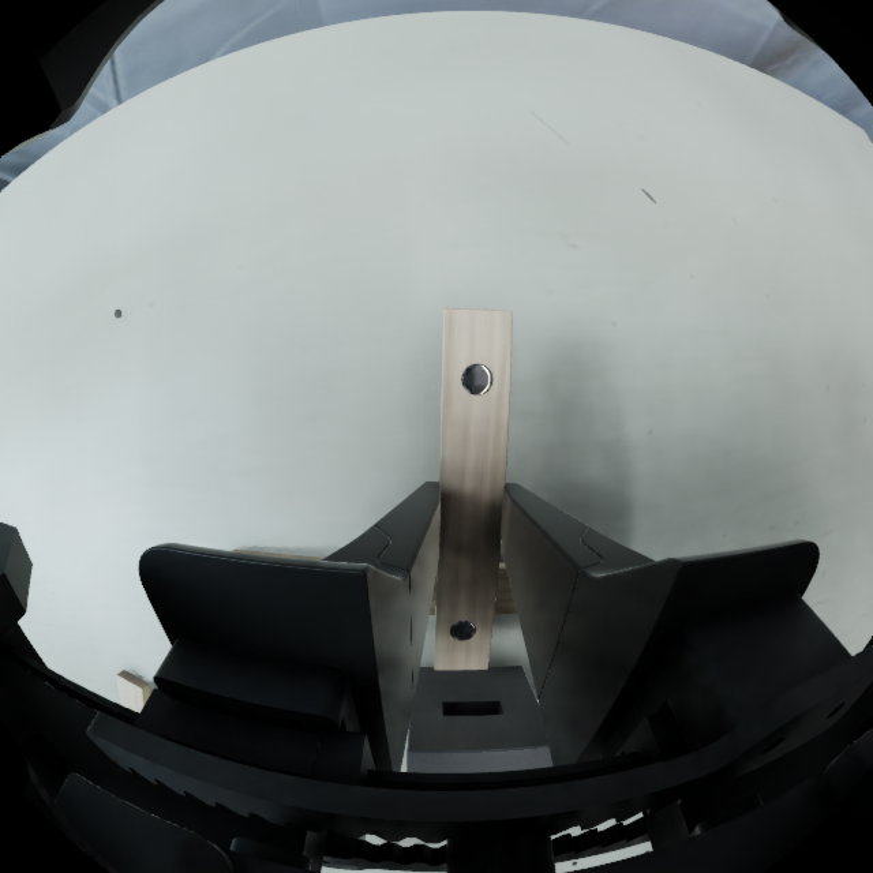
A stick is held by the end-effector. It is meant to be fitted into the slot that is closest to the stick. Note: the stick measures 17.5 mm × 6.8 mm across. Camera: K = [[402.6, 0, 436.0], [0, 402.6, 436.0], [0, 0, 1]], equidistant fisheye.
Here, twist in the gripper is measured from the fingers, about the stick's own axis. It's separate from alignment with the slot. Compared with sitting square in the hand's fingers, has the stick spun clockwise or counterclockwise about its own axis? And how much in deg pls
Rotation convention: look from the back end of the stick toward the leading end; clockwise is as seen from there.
0 deg

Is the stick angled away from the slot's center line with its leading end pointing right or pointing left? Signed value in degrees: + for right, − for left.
-1

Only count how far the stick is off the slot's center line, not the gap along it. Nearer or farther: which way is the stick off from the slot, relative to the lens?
Farther

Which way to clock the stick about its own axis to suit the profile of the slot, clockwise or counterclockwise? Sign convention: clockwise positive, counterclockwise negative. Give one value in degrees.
0

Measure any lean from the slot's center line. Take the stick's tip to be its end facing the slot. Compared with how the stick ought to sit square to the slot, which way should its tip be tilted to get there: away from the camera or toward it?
Toward it

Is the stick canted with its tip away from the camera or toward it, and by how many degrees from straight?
Tip away from the camera, 13°

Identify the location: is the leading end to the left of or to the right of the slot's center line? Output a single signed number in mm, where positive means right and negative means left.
-5

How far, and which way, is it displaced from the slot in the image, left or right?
5 mm left

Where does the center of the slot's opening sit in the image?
(472, 708)

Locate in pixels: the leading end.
(460, 664)

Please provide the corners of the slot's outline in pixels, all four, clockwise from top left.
(442, 701), (500, 700), (503, 714), (442, 716)

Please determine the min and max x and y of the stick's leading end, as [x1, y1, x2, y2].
[434, 657, 488, 670]

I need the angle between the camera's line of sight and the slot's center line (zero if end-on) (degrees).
55

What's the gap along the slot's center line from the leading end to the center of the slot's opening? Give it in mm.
13 mm

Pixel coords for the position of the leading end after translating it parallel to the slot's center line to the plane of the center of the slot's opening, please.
(459, 694)
